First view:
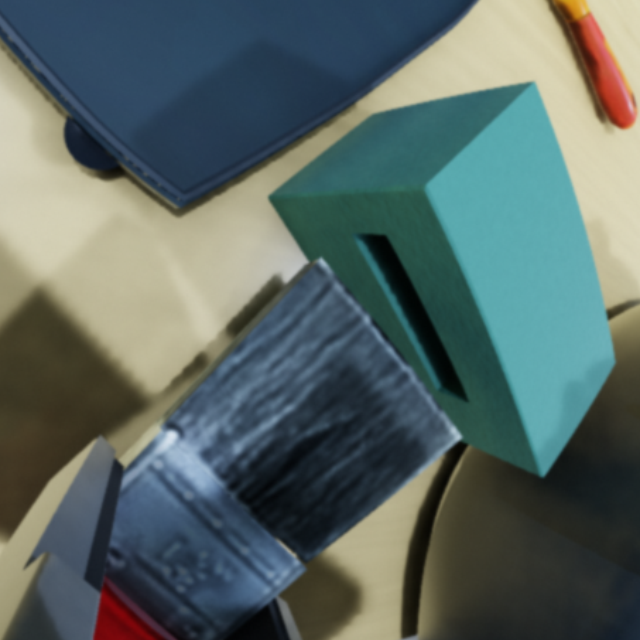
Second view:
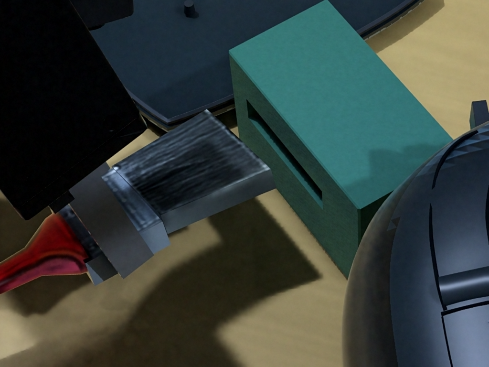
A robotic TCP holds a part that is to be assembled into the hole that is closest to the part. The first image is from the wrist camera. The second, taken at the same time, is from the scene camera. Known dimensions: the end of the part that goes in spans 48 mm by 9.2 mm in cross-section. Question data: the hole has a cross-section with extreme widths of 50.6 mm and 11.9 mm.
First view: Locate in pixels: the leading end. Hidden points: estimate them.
x=388, y=352
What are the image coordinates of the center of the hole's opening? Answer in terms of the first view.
x=416, y=324
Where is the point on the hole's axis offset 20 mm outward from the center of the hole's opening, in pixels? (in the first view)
x=359, y=385
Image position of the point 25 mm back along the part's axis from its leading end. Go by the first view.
x=301, y=440
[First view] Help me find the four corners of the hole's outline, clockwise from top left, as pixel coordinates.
x=350, y=233, x=386, y=234, x=470, y=403, x=437, y=390
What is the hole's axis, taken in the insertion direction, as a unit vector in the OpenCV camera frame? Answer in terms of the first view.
[0.71, -0.66, 0.25]
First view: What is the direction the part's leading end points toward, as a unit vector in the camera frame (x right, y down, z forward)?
[0.72, -0.66, 0.23]
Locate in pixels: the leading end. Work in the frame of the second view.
x=241, y=147
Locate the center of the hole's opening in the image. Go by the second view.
x=284, y=153
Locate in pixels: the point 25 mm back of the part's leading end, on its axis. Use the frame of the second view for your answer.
x=181, y=180
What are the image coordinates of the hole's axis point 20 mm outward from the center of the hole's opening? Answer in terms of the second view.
x=237, y=178
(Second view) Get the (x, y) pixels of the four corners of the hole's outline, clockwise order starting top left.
x=246, y=98, x=321, y=191, x=323, y=210, x=248, y=117
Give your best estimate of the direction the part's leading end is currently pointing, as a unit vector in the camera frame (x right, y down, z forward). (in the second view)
[0.85, -0.48, 0.24]
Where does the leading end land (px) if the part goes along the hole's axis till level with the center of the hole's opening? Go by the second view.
x=273, y=129
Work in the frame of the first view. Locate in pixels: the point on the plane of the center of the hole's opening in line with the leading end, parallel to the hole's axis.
x=429, y=308
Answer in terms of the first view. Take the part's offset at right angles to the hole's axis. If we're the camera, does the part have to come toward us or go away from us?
away from us
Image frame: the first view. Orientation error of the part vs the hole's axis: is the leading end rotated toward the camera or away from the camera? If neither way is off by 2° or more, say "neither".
neither
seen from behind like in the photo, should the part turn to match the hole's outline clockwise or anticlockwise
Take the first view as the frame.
clockwise
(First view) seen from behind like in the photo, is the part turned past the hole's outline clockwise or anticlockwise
anticlockwise
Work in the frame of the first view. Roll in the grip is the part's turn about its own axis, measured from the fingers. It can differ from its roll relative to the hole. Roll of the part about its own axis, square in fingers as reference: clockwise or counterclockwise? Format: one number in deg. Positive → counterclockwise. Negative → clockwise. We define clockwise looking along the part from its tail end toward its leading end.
+4
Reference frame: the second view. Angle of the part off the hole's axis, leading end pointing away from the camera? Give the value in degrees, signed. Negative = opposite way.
-1
